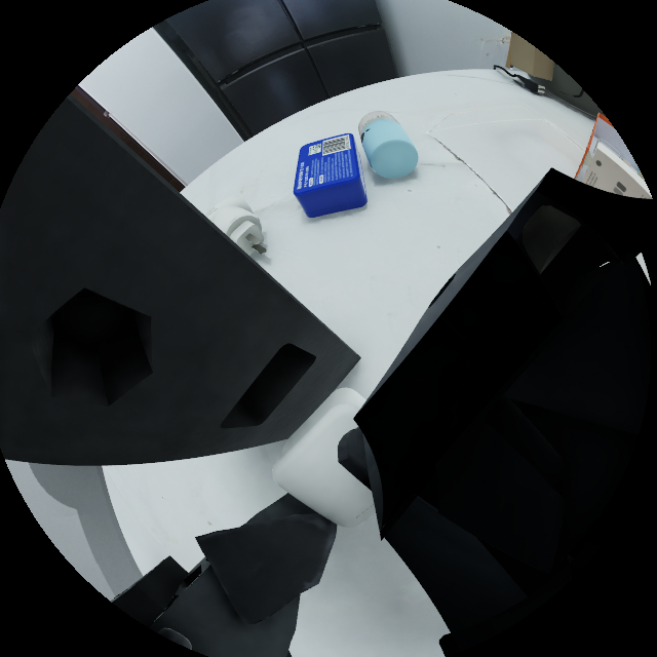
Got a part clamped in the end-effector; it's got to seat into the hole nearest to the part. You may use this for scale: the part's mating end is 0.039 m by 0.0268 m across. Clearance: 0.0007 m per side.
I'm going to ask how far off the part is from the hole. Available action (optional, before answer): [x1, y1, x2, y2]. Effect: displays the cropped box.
[170, 290, 360, 480]
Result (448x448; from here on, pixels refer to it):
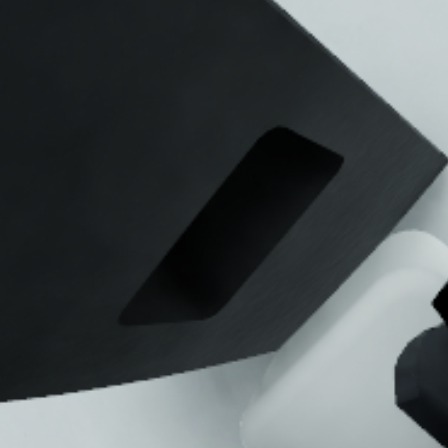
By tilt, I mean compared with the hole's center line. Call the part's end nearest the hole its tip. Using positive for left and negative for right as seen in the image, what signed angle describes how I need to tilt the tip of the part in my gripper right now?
-6.0°
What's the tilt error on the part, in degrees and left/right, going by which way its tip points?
6.0° left
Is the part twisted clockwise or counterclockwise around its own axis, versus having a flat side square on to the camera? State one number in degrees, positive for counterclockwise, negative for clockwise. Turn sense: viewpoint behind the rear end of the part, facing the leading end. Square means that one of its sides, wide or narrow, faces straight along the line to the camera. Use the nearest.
22.4
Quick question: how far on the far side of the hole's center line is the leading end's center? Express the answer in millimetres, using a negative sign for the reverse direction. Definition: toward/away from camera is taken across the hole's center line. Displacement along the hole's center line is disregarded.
0.7
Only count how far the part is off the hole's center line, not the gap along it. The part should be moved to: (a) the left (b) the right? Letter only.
a
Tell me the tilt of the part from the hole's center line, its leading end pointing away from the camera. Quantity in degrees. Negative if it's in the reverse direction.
-20.9
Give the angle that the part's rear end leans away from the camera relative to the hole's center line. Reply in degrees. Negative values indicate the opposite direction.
20.9
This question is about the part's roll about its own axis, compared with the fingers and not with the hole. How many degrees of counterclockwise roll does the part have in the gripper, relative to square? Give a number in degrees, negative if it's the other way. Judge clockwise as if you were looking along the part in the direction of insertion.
-0.3
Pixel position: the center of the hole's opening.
(236, 239)
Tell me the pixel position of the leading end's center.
(319, 320)
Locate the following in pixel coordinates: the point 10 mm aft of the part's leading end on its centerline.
(370, 361)
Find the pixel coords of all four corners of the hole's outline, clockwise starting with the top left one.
(273, 120), (349, 158), (213, 318), (109, 327)
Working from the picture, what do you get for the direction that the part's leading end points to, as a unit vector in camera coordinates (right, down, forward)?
[-0.75, -0.66, 0.06]
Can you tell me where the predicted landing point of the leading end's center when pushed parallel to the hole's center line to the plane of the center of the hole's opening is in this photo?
(241, 237)
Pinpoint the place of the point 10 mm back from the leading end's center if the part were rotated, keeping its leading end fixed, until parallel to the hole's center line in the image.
(367, 368)
